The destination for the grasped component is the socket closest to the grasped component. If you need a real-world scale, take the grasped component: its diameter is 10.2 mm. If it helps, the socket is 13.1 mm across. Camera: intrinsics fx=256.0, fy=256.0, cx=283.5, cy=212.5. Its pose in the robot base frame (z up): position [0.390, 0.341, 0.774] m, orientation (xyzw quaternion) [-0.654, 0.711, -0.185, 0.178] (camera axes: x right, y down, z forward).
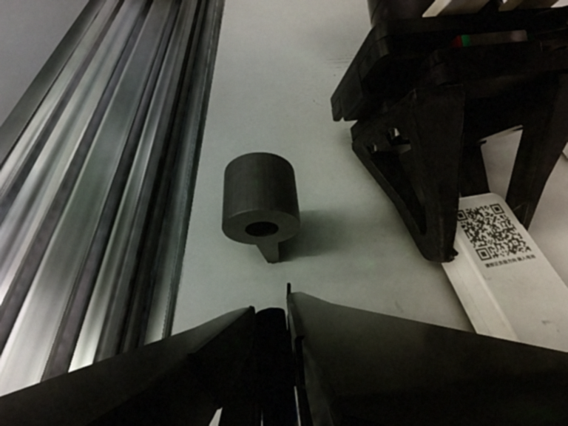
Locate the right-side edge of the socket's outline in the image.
(278, 228)
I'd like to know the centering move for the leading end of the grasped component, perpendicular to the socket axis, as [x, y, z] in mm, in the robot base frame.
[0.0, 1.4, 4.1]
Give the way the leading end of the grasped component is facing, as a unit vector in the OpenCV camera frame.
[-0.13, -0.80, 0.58]
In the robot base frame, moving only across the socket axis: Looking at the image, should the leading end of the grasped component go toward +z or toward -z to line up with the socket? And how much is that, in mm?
+z, 4.1 mm
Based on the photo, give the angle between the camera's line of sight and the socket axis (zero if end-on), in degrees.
64°
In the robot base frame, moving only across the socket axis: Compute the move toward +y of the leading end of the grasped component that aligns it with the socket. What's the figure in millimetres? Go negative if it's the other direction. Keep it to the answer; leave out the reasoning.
1.4
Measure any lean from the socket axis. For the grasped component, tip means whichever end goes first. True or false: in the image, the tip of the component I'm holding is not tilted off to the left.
False
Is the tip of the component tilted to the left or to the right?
The tip is tilted to the left.
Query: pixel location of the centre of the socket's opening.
(261, 229)
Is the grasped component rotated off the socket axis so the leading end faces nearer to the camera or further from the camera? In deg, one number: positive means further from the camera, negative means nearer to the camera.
6
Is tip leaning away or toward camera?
away
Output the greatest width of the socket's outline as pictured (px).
33 px
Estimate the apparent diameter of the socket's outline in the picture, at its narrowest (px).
15 px
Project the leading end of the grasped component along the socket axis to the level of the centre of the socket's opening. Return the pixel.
(266, 233)
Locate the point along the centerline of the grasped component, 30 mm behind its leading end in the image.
(280, 416)
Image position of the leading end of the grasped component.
(269, 308)
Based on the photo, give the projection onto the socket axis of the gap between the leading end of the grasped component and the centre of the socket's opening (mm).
29.0 mm
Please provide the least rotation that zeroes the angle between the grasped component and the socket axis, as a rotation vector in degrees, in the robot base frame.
[0, -6, -3]
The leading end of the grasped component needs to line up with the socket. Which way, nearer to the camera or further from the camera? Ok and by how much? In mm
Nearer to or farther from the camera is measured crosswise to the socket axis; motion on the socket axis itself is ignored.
Nearer, 4.0 mm
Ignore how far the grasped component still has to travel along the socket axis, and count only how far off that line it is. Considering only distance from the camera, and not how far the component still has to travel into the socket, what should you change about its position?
Move it closer to the camera
